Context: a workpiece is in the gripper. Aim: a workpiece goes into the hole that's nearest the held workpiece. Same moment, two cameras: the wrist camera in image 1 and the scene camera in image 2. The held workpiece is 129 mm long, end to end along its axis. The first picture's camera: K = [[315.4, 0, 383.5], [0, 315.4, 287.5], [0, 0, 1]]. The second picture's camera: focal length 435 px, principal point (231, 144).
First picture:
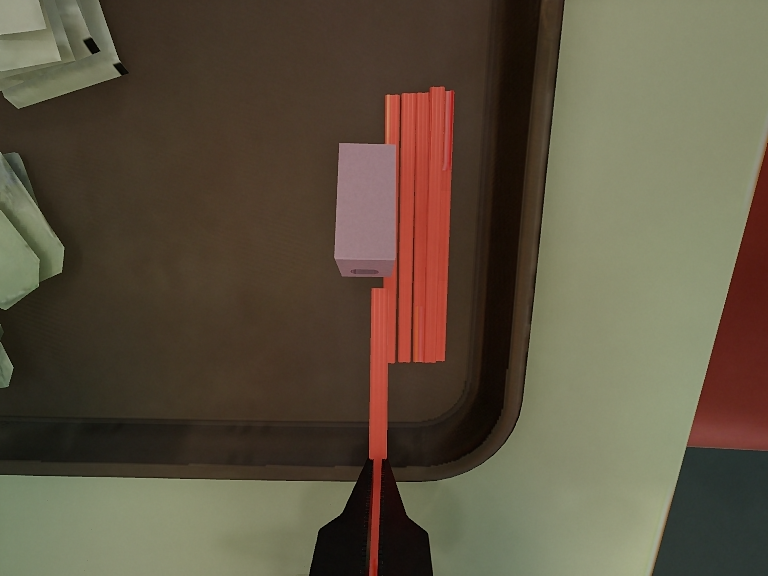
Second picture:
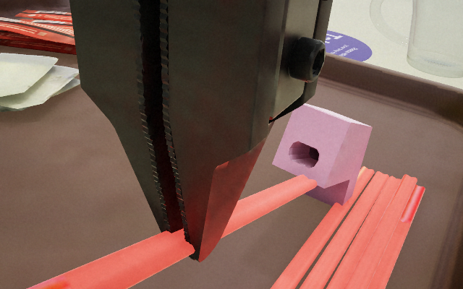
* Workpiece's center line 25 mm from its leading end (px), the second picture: (278, 195)
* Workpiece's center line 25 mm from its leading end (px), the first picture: (379, 353)
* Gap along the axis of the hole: 5.0 mm
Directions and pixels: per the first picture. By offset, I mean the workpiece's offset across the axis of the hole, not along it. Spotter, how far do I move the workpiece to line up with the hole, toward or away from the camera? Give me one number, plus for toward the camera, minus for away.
+6.6 mm
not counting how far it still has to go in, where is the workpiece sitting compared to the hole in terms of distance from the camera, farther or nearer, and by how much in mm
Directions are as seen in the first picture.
farther, 6.6 mm
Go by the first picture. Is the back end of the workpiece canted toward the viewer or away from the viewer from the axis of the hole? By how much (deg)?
4.7° away
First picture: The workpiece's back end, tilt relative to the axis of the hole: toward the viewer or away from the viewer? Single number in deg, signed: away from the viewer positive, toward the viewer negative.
4.7
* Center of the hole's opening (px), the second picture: (303, 154)
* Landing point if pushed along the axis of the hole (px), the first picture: (380, 276)
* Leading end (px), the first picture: (380, 288)
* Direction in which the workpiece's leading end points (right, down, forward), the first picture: [0.01, -0.99, 0.13]
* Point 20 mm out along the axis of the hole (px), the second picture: (283, 156)
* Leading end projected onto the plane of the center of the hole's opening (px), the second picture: (312, 180)
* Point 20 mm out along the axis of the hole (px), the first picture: (363, 325)
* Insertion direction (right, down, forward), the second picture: [0.45, 0.00, 0.89]
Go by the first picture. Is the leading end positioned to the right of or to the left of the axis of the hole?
Right
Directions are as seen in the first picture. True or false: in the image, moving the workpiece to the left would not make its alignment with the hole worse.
True
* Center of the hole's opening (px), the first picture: (364, 271)
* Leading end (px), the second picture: (307, 181)
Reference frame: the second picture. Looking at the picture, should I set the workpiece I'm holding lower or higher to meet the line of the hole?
higher
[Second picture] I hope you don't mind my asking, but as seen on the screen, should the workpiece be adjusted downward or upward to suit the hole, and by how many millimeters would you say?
Upward, 8.9 mm
